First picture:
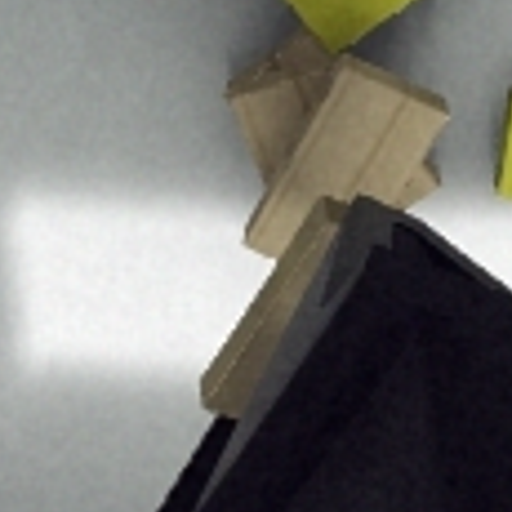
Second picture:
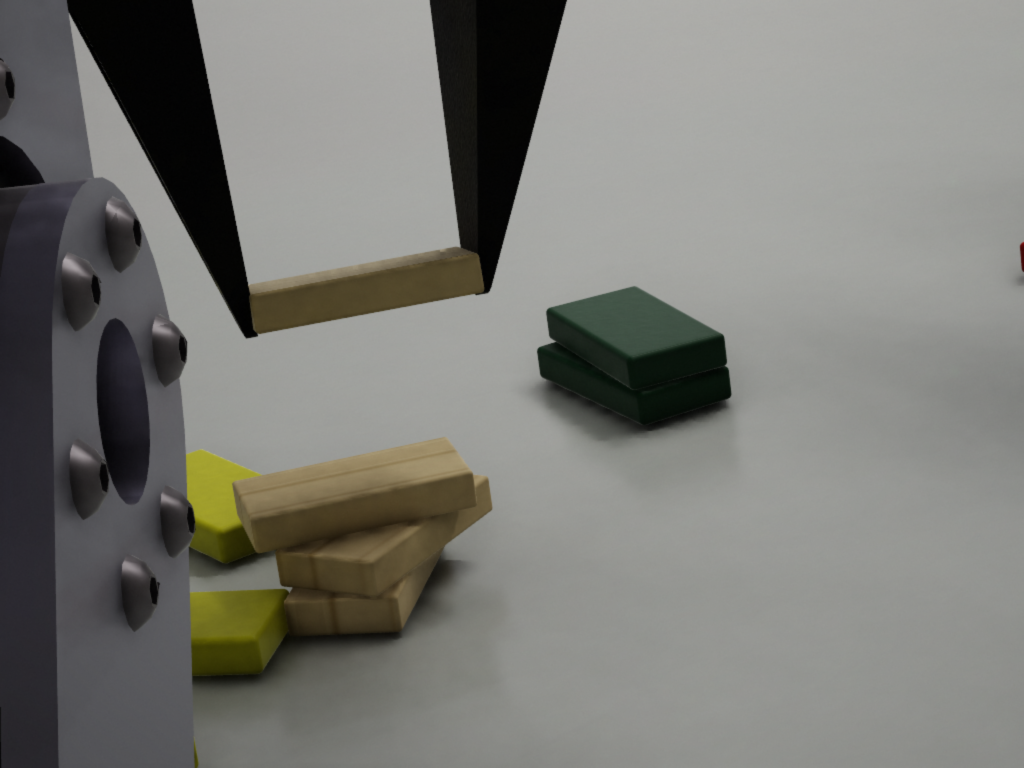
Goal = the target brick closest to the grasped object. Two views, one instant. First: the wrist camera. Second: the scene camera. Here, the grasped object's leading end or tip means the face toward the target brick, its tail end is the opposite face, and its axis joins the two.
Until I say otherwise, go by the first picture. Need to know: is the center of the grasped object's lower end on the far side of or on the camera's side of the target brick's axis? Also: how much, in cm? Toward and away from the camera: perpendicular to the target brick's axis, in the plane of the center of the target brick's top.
Far side, 0.53 cm
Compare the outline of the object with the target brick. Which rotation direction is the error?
Clockwise
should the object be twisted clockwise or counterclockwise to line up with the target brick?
counterclockwise
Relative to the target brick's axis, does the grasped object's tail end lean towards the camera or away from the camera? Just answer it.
Away
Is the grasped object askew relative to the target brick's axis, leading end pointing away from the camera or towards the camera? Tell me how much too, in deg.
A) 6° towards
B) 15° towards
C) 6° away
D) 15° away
A
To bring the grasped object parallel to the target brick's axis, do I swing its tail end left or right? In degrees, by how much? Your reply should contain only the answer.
Left, 10°
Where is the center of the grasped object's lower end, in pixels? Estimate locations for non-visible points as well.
[315, 310]
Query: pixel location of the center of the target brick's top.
[342, 184]
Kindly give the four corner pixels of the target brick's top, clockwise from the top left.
[342, 64], [452, 114], [343, 291], [238, 247]
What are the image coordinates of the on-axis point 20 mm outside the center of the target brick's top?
[343, 246]
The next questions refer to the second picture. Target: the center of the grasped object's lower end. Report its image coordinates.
[363, 308]
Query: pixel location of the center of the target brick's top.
[350, 475]
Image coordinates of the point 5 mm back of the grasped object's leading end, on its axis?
[358, 280]
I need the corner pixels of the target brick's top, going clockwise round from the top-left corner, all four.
[229, 480], [447, 434], [474, 471], [249, 519]
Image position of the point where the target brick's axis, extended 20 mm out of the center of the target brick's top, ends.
[334, 369]
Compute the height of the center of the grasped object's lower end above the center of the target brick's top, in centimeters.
3.02 cm
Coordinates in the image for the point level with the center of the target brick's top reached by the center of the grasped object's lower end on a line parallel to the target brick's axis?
[388, 470]
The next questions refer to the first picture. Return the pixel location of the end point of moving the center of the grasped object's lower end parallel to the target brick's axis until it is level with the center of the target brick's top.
[319, 210]
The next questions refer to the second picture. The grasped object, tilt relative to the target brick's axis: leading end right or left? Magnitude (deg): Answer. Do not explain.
Right, 1°
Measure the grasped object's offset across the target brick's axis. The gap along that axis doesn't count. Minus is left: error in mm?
6.6 mm
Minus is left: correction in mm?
-6.6 mm
